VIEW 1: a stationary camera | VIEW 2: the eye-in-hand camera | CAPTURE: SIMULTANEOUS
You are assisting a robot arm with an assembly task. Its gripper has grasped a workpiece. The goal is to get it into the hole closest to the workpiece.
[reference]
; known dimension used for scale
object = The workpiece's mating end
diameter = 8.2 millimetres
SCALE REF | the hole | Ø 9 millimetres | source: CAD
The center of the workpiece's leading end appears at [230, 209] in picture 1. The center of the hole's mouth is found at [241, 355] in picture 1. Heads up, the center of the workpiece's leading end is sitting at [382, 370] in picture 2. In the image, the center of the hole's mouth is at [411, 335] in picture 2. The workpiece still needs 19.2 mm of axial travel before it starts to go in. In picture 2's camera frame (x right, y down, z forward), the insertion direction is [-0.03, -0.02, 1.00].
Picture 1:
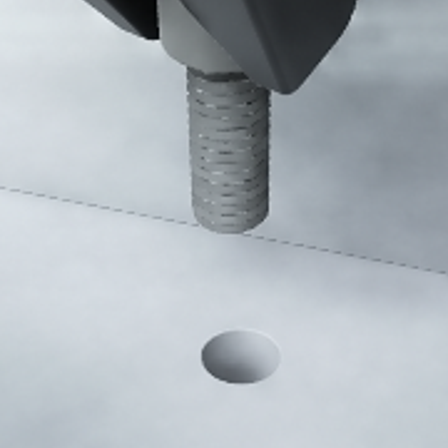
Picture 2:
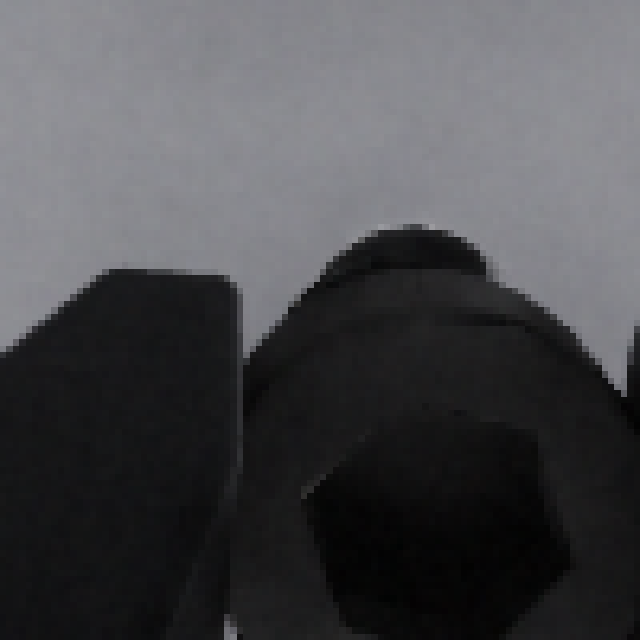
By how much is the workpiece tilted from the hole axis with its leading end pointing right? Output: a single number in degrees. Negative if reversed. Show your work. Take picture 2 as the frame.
Leading end at [382, 370]
20 mm back along its center line: [418, 475]
If it were straight, that would be at [420, 460]
The difference has a component of 2.2 px left
At about 32.8 px/mm, that's 2.2 / 32.8 = 0.1 mm
Its tail end leans asin(0.1 / 20) = 0° that way
Final answer: 0
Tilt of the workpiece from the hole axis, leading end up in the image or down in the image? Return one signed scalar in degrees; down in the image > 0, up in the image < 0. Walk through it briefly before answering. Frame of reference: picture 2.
Leading end at [382, 370]
20 mm back along its center line: [418, 475]
If it were straight, that would be at [420, 460]
The difference has a component of 15.4 px down in the image
At about 32.77 px/mm, that's 15.4 / 32.77 = 0.5 mm
Its tail end leans asin(0.5 / 20) = 1° that way, so its leading end points up in the image
Final answer: -1
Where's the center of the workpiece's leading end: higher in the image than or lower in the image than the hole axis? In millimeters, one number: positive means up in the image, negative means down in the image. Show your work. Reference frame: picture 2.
Leading end at [382, 370], hole at [411, 335]
Gap along the axis ≈ 19.2 mm
Pushed straight in, it lands at [355, 307]
Its miss has a component of 28.4 px up in the image
Scale that way ≈ 24.14 px/mm
Offset = 28.4 / 24.14 = 1.2 mm
Final answer: 1.2
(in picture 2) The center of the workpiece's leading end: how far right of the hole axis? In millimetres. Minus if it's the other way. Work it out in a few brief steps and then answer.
Leading end at [382, 370], hole at [411, 335]
Gap along the axis ≈ 19.2 mm
Pushed straight in, it lands at [355, 307]
Its miss has a component of 56.5 px left
Scale that way ≈ 24.15 px/mm
Offset = 56.5 / 24.15 = 2.3 mm
Final answer: -2.3
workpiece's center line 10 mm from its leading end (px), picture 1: [229, 130]
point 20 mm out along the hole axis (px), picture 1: [242, 216]
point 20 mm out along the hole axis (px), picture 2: [449, 406]
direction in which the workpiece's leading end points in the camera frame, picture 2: [-0.03, -0.04, 1.00]
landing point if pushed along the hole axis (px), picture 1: [229, 341]
